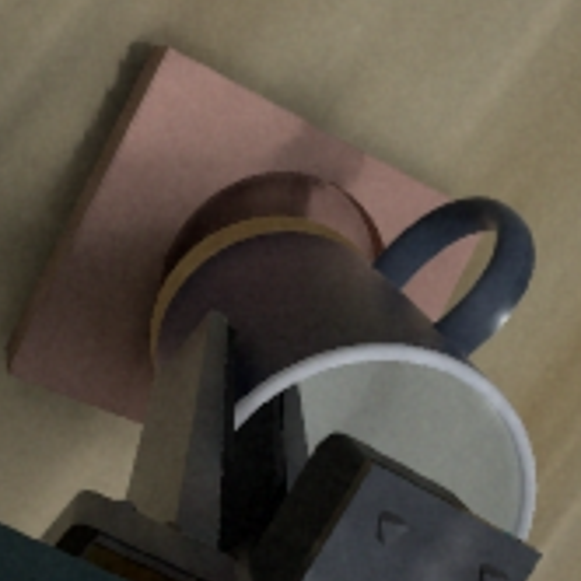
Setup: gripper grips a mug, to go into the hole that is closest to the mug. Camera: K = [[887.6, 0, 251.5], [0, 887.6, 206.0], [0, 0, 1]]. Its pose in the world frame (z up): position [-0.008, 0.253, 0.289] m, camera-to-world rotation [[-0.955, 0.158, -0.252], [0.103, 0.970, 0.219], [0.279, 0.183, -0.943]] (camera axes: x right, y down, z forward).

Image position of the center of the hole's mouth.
[278, 290]
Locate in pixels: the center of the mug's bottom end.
[271, 331]
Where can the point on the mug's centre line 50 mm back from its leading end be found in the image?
[308, 404]
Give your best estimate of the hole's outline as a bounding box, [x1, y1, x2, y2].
[159, 172, 388, 404]
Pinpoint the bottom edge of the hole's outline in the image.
[277, 403]
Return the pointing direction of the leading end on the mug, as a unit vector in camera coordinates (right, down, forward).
[-0.17, -0.25, 0.95]
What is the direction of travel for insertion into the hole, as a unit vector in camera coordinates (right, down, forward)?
[-0.28, -0.18, 0.94]
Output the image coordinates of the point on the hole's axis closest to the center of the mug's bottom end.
[284, 296]
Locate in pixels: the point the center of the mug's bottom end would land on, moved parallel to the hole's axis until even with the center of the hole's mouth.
[265, 325]
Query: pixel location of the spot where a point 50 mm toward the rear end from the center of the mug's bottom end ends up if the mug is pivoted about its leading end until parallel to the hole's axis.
[327, 391]
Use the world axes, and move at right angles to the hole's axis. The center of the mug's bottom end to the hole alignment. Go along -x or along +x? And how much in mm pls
-x, 5.5 mm
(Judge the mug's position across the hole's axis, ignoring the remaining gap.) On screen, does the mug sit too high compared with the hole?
No
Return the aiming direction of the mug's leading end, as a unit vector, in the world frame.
[-0.11, -0.05, -0.99]
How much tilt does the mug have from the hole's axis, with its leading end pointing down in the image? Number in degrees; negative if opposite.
-4
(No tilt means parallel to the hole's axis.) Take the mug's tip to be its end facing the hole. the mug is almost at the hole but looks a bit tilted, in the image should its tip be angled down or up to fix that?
its tip should be angled down.
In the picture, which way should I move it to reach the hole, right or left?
right
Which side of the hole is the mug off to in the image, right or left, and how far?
Left, 4.3 mm
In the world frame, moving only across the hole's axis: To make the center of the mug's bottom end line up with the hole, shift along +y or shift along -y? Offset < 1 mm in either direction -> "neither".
-y
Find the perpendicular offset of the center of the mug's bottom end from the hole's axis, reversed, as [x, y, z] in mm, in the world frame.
[-5.5, -10.9, 0.0]
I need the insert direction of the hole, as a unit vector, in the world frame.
[0.00, 0.00, -1.00]
